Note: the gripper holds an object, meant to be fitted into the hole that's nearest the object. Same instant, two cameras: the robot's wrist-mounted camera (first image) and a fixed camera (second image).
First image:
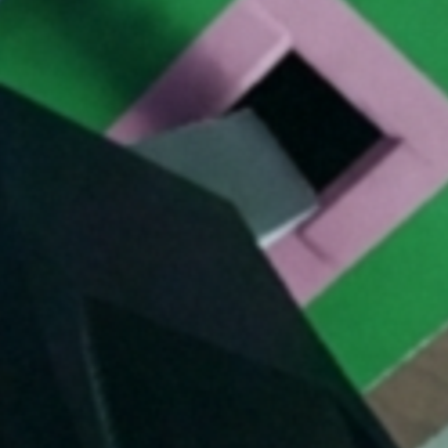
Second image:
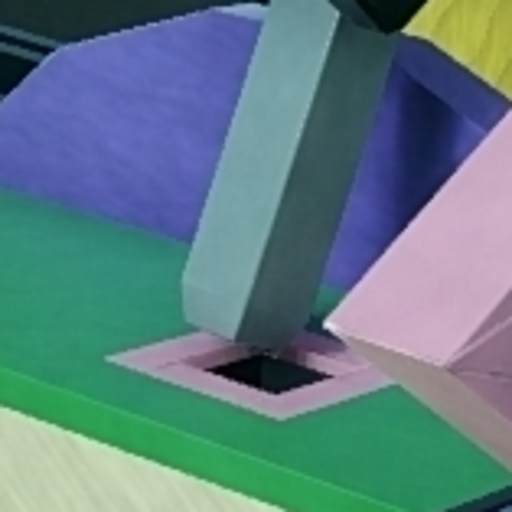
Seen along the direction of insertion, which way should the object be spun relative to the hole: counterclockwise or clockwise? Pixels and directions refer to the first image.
It should be spun counterclockwise.
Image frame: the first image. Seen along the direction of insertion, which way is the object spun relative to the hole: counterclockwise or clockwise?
It's spun clockwise.
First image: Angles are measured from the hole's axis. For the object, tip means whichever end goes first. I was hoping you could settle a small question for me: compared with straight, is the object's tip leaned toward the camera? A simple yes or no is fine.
No
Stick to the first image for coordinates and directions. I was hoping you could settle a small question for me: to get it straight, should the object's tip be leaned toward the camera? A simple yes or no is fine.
Yes
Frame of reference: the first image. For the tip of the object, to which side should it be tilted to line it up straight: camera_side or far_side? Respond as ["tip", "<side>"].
["tip", "camera_side"]
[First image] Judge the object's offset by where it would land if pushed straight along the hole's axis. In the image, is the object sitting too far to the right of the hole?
No
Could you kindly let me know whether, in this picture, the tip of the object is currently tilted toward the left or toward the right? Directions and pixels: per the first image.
The tip is tilted toward the right.
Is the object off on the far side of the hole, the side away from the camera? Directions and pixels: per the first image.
Yes
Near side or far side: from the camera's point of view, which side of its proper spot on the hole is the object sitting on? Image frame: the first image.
Far side
